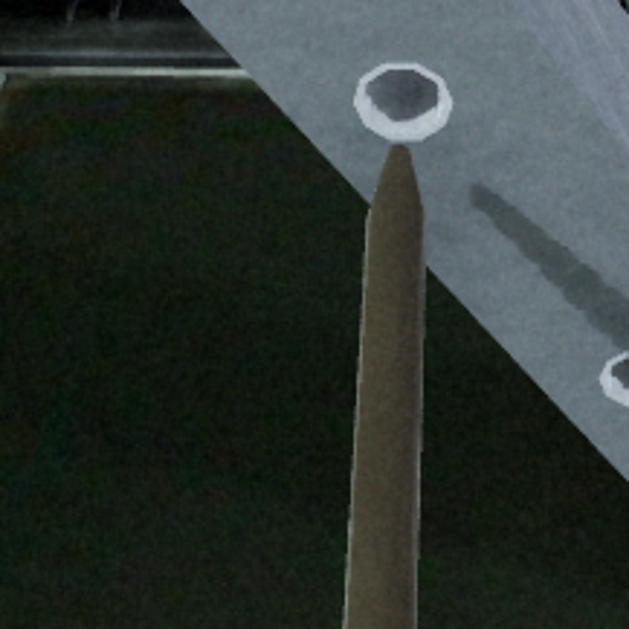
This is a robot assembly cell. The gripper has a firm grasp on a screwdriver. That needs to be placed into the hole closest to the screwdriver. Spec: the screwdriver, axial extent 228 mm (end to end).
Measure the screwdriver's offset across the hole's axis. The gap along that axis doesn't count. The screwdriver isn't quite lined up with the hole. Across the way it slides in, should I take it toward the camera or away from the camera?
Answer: toward
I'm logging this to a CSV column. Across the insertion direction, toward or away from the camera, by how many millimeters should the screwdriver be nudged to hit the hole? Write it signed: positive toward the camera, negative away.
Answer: 2
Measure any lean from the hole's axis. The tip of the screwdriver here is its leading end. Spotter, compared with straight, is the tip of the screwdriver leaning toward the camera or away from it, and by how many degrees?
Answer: Toward the camera, 3°
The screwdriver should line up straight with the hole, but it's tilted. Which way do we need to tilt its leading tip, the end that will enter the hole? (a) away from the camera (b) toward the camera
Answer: a
